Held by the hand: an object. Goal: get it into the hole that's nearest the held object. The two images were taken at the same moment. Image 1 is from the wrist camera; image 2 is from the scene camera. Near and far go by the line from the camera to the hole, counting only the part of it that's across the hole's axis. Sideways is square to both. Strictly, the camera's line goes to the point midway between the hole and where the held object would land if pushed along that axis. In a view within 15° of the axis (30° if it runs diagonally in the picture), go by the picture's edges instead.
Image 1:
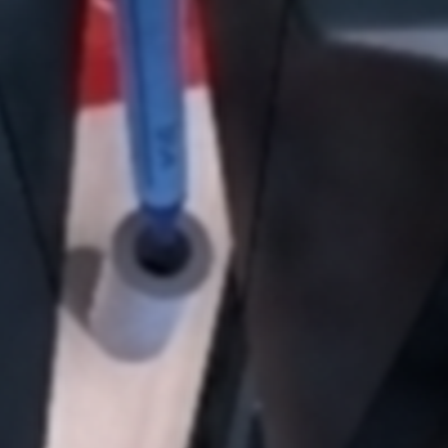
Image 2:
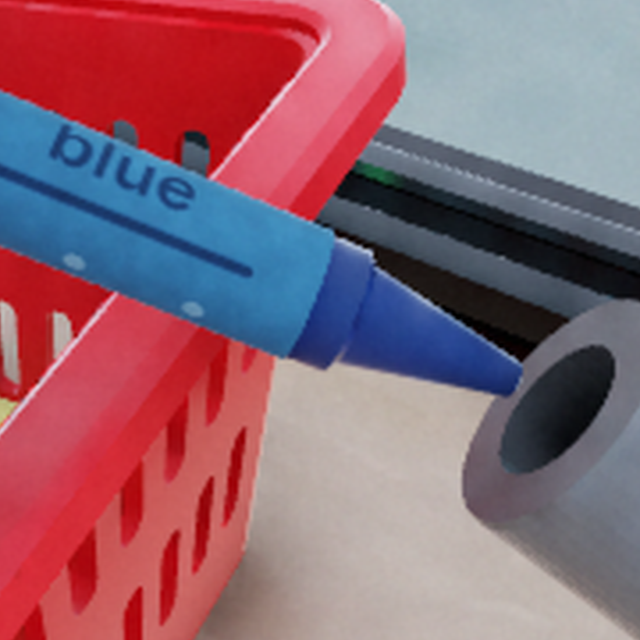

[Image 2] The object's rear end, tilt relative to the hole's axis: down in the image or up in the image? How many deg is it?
16 deg down

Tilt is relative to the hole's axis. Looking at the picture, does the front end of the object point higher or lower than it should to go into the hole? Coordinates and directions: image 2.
higher

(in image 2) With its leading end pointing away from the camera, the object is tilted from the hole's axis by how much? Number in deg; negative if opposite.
-7

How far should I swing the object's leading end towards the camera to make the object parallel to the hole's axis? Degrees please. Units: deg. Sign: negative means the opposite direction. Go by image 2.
-7

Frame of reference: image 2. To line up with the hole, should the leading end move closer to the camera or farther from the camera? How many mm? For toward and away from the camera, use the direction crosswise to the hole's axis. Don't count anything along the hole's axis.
0 mm
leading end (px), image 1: (165, 240)
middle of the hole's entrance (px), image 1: (162, 249)
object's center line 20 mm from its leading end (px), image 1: (159, 157)
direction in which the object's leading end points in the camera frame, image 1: [0.07, 0.59, 0.80]
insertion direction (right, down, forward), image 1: [-0.13, 0.39, 0.91]
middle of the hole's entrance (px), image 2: (555, 409)
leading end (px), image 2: (519, 383)
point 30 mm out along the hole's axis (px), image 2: (160, 86)
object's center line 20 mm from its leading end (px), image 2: (211, 256)
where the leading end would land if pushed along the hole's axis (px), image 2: (551, 409)
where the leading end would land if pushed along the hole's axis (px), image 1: (162, 247)

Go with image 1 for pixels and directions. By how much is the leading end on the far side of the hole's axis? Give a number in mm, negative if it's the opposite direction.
0
